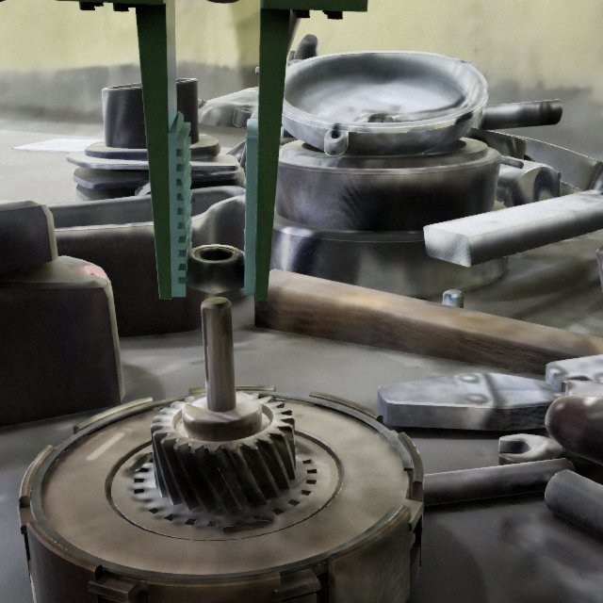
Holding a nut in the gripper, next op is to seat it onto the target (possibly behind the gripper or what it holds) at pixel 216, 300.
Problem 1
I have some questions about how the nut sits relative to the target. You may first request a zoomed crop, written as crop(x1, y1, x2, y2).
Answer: crop(170, 230, 280, 340)
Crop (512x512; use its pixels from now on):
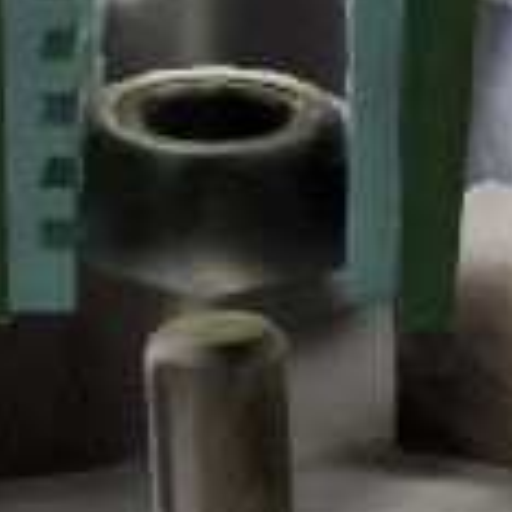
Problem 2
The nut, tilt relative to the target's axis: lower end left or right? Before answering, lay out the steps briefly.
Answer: Lower end at (213,236)
10 mm back along its center line: (213,87)
If it were straight, that would be at (205,82)
The difference has a component of 7.6 px right
At about 16.15 px/mm, that's 7.6 / 16.15 = 0.5 mm
Its back end leans asin(0.5 / 10) = 3° that way, so its lower end points left
Answer: Left
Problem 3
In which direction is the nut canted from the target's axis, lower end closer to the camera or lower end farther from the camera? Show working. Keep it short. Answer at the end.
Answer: If it were straight, the nut would be seen about 74° from end-on
It's seen about 67° from end-on
Its back end leans 74 - 67 = 7° closer to the camera, so its lower end points farther from the camera
Answer: Farther
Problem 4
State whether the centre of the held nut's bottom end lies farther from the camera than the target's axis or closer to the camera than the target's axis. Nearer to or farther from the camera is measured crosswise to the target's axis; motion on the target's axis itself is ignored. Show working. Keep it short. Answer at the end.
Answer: Lower end at (213,236), target at (216,327)
Gap along the axis ≈ 6.9 mm
Pushed straight on, it lands at (219,341)
Its miss has a component of 13.8 px closer to the camera
Scale that way ≈ 4.72 px/mm
Offset = 13.8 / 4.72 = 2.9 mm
Answer: Closer
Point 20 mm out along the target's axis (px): (199,24)
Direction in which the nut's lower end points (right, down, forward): [-0.04, 0.91, 0.41]
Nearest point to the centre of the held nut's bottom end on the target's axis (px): (210,223)
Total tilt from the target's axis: 7°
